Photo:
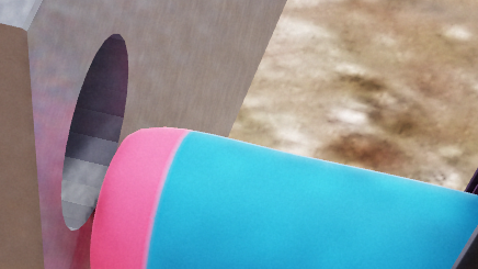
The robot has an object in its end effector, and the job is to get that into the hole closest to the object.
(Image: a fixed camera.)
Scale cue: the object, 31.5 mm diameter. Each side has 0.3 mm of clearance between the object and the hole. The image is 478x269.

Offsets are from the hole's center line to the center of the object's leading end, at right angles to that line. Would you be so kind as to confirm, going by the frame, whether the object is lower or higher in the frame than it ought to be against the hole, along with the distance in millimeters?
Lower, 12 mm

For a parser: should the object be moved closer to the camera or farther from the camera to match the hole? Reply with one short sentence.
It should be moved closer to the camera.
